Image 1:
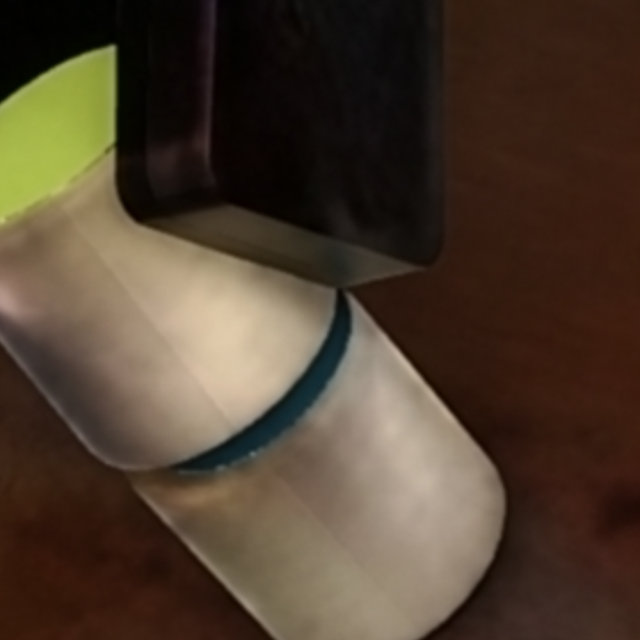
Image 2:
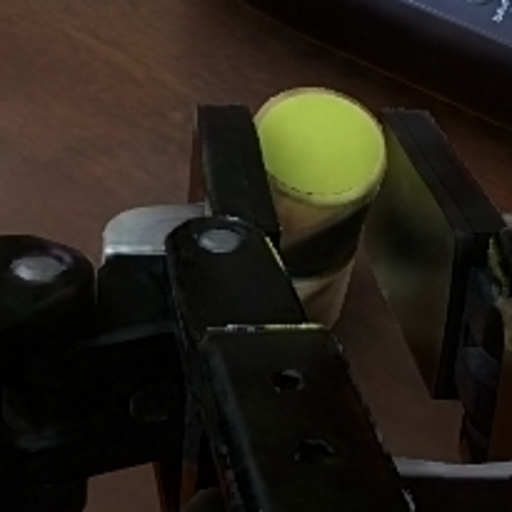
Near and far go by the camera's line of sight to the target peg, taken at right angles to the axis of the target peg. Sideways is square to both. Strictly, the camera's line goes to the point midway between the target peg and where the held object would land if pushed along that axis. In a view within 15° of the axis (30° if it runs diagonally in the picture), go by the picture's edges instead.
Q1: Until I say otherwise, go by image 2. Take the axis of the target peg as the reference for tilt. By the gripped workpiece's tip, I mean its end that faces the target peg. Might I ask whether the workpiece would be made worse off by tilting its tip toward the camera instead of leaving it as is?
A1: No
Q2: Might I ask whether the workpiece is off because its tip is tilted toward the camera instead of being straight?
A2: No
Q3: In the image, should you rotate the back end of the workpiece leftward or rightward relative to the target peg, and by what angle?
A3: Leftward, 3°
